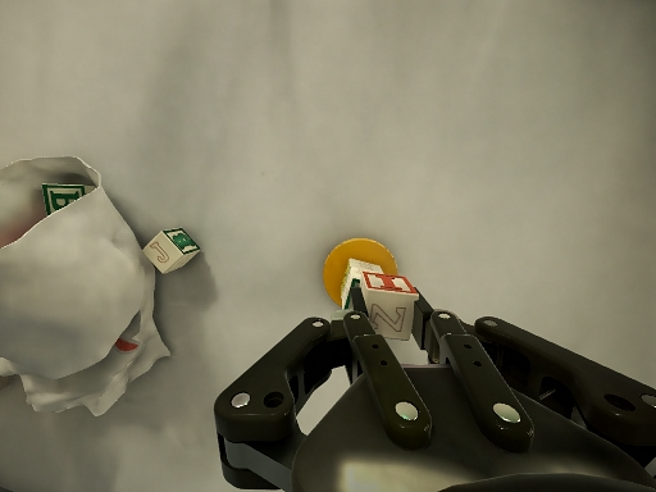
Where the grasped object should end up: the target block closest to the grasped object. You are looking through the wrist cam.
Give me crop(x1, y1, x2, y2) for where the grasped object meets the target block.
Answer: crop(310, 210, 450, 350)
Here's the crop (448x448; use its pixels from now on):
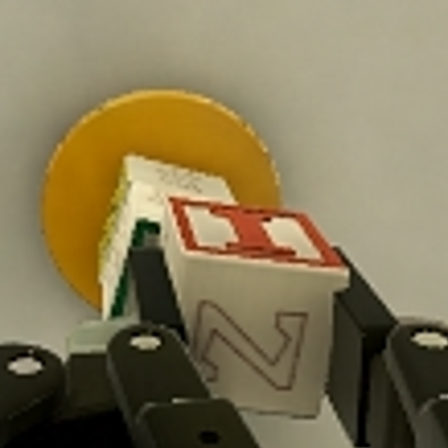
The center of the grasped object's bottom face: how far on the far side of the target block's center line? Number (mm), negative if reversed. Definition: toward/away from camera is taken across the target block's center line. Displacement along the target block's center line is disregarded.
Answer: -4.7
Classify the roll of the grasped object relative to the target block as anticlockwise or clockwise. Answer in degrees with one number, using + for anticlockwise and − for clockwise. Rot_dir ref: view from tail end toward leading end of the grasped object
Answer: 7.3
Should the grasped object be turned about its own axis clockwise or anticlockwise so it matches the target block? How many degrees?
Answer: 7.3 deg clockwise
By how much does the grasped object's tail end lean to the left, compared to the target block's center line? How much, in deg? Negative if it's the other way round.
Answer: -1.2
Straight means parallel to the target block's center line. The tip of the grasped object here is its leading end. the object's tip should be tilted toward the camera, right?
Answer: no
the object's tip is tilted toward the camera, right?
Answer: yes
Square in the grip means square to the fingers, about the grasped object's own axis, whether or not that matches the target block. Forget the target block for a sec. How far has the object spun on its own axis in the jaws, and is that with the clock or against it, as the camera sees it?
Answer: 7.9 degrees with the clock
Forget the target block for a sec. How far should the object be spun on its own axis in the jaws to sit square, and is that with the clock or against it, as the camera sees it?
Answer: 7.9 degrees against the clock
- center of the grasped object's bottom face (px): (224, 269)
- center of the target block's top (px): (183, 294)
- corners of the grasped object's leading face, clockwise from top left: (165, 194), (306, 211), (280, 341), (144, 325)
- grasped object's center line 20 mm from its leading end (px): (242, 312)
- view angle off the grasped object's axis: 25.7 deg
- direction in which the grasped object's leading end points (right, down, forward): [0.03, -0.23, 0.97]
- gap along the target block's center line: 3.5 mm
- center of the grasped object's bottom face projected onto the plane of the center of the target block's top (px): (222, 263)
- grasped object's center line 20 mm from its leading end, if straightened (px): (238, 307)
